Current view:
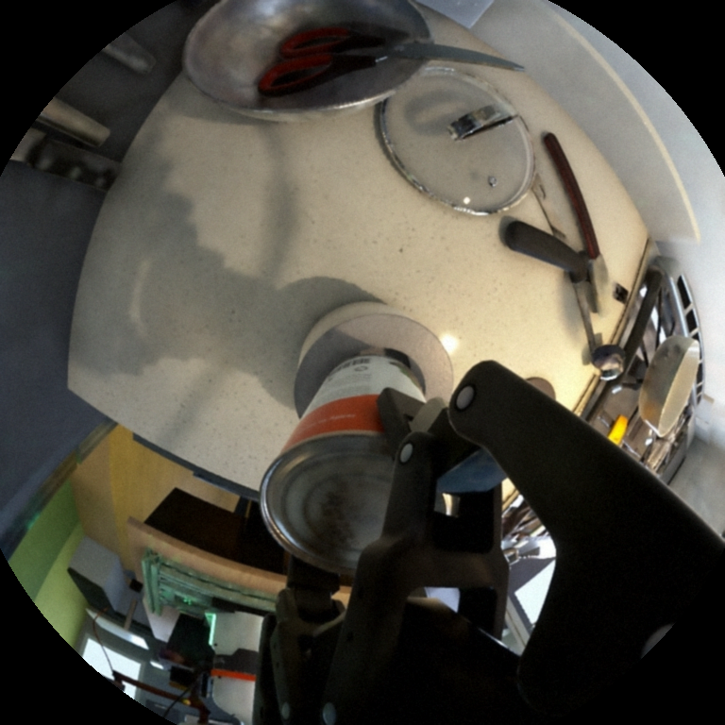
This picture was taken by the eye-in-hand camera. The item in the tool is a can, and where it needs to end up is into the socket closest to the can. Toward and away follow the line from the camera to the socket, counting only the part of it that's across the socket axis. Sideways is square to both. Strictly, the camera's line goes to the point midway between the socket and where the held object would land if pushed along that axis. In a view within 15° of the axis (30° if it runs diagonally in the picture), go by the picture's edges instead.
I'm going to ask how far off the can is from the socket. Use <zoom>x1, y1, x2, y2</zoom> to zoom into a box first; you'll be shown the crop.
<zoom>250, 290, 520, 560</zoom>
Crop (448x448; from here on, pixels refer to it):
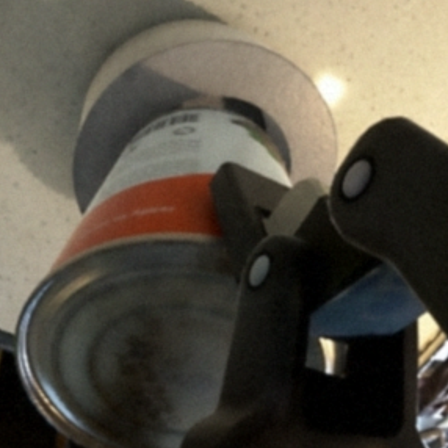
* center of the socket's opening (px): (211, 176)
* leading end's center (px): (200, 192)
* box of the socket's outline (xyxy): [127, 95, 290, 245]
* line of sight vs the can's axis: 23°
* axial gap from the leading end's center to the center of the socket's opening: 12.5 mm
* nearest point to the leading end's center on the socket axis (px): (217, 189)
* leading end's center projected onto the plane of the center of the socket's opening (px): (195, 179)
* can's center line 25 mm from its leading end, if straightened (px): (211, 222)

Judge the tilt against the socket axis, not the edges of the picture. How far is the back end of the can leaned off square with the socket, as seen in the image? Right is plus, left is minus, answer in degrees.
-9°

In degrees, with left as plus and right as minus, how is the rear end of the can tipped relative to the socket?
+9°

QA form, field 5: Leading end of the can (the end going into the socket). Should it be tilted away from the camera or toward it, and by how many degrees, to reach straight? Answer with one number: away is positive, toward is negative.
-10°

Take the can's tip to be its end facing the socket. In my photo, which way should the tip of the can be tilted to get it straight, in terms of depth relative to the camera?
Toward the camera

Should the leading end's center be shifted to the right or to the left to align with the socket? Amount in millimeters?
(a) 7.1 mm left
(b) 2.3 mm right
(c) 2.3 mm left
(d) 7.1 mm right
d

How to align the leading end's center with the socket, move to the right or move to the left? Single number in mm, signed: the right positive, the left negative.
+7.1
